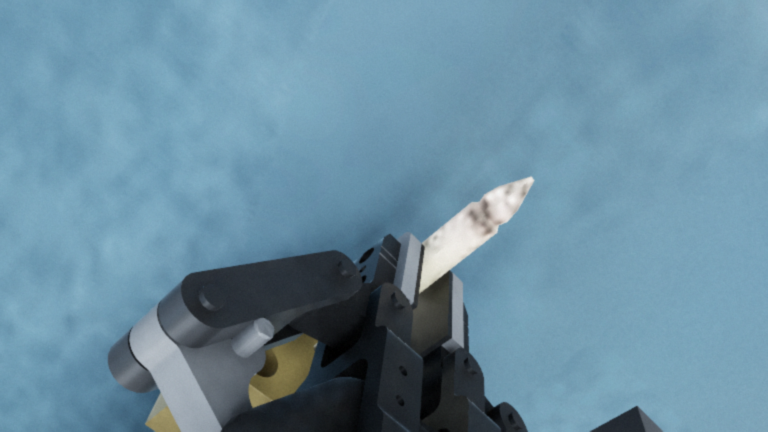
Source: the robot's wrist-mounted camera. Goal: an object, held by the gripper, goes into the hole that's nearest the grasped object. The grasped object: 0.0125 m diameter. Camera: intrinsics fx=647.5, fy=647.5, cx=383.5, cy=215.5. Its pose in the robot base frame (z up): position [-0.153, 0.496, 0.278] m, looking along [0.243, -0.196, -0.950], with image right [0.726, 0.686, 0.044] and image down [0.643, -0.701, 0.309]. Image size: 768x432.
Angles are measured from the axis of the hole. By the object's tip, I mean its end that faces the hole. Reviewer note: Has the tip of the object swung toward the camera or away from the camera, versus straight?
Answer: The tip has swung 11.2° toward the camera.
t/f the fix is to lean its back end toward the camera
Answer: true
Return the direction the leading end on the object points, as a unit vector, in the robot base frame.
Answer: [-0.04, -0.99, -0.17]
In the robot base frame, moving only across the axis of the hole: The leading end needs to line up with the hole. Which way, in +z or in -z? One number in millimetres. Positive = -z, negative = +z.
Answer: 3
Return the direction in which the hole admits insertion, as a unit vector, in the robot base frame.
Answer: [0.00, -0.93, -0.36]
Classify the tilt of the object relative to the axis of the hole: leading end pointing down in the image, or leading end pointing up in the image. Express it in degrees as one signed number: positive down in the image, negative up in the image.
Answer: 2.2
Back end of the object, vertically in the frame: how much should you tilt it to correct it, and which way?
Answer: 2.2°, down
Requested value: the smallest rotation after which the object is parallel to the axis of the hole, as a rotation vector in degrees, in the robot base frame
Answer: [11, -1, 2]
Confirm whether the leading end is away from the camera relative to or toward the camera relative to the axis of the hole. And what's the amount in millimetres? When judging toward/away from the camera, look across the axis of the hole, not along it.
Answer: 0 mm
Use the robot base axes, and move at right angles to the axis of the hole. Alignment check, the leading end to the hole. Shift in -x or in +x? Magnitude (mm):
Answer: 8 mm -x
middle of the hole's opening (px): (263, 360)
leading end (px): (318, 350)
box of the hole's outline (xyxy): [247, 344, 277, 377]
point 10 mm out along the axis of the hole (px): (278, 349)
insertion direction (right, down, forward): [-0.66, 0.54, 0.52]
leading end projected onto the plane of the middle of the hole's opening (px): (277, 380)
